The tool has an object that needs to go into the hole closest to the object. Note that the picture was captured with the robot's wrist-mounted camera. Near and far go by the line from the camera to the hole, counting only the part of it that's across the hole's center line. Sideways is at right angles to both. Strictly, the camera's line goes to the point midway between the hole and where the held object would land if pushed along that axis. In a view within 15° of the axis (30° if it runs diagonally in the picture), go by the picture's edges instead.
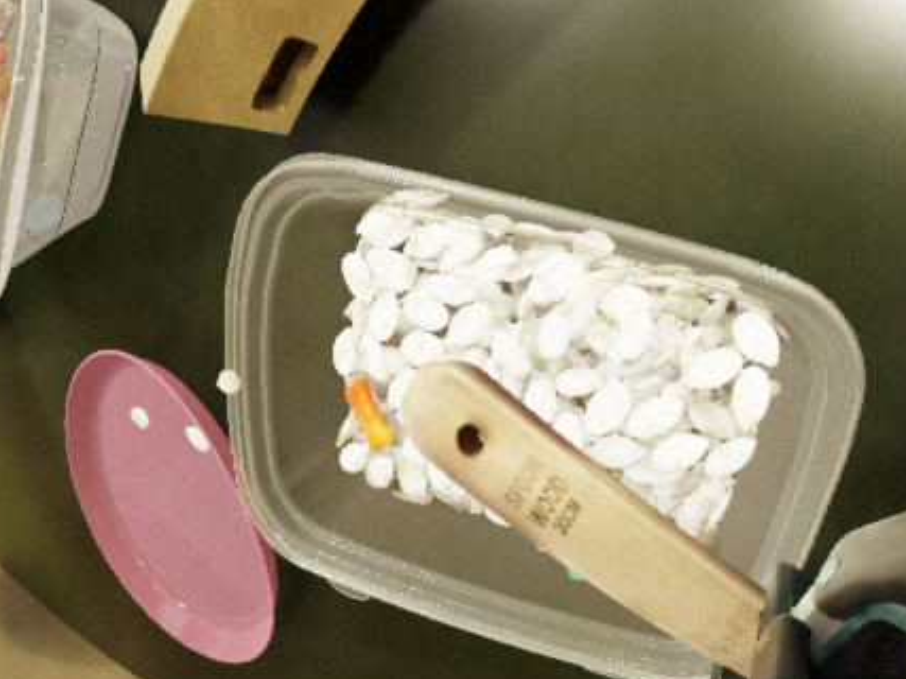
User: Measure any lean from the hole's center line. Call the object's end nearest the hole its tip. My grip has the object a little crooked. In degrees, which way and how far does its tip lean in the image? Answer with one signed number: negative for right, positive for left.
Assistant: 15.0°
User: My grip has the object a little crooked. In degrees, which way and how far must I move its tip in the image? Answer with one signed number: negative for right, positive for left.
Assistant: -15.0°
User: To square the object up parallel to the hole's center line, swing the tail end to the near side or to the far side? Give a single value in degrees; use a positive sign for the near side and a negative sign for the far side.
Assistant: 0.4
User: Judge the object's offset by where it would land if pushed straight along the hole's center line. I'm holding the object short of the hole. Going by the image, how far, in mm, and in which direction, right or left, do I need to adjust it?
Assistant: 5.9 mm, right
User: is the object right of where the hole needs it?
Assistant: no
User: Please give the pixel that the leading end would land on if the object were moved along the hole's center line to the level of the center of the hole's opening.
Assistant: (271,92)
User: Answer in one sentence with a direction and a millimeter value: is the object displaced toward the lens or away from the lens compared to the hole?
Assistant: It is displaced 3.2 mm away from the lens.
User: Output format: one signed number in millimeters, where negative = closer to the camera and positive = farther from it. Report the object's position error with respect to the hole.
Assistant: 3.2
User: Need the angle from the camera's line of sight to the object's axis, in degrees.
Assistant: 64.3
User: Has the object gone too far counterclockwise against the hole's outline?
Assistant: No
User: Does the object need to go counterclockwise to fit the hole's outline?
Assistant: Yes
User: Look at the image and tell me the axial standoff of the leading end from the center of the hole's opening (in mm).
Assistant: 125.3
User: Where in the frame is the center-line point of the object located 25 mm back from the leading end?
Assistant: (494,449)
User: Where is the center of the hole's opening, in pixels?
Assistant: (283,76)
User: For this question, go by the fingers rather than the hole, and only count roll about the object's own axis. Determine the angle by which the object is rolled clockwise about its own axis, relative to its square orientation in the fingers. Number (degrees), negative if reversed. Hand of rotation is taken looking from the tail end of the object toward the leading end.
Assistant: -1.5
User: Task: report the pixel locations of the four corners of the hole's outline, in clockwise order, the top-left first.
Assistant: (285,34), (321,45), (282,115), (248,108)
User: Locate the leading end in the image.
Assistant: (416,382)
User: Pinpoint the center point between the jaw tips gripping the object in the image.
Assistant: (785,624)
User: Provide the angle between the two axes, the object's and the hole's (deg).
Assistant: 15.0
